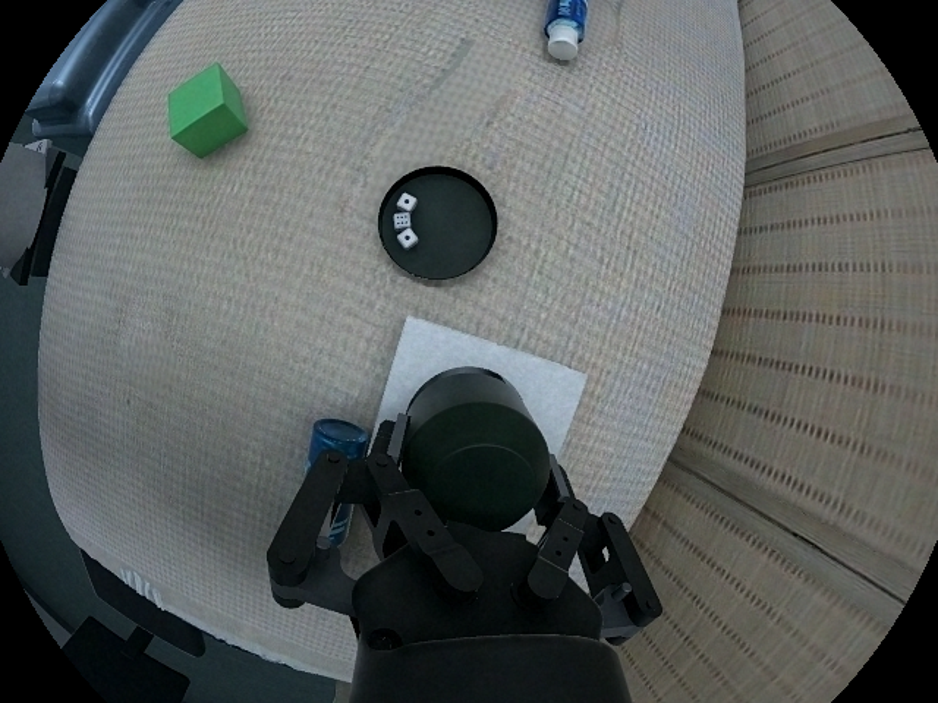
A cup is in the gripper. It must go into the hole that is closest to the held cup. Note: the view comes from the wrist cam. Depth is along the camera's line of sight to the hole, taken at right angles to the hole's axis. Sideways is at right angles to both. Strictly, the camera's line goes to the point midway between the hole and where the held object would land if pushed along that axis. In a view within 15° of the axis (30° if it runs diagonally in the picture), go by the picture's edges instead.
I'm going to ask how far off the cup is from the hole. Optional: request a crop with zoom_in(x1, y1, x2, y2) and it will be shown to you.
zoom_in(330, 280, 590, 540)
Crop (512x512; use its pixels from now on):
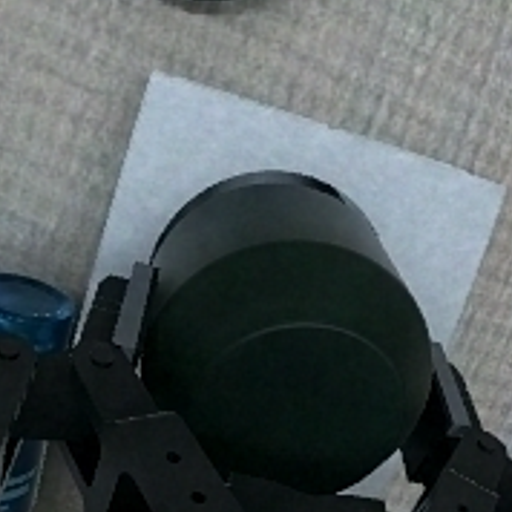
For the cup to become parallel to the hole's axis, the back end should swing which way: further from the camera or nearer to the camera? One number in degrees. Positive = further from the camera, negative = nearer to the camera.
0
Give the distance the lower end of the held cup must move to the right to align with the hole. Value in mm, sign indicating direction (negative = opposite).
+1
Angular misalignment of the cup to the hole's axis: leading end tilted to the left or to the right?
Right
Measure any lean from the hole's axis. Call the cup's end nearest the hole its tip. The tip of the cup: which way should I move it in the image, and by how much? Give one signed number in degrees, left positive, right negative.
4°
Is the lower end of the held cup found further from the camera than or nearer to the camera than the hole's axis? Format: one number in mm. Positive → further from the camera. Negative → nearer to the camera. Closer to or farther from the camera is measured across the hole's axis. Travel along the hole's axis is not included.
+1
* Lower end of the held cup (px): (271, 304)
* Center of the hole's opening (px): (269, 291)
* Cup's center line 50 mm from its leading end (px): (290, 383)
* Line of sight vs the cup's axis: 23°
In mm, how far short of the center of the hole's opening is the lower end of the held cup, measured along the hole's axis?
Unclear at this size: probably 0 to 20 mm. A closer look would help.
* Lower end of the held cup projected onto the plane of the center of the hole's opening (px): (267, 295)
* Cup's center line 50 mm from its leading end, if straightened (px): (302, 377)
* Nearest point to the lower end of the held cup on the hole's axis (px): (273, 300)
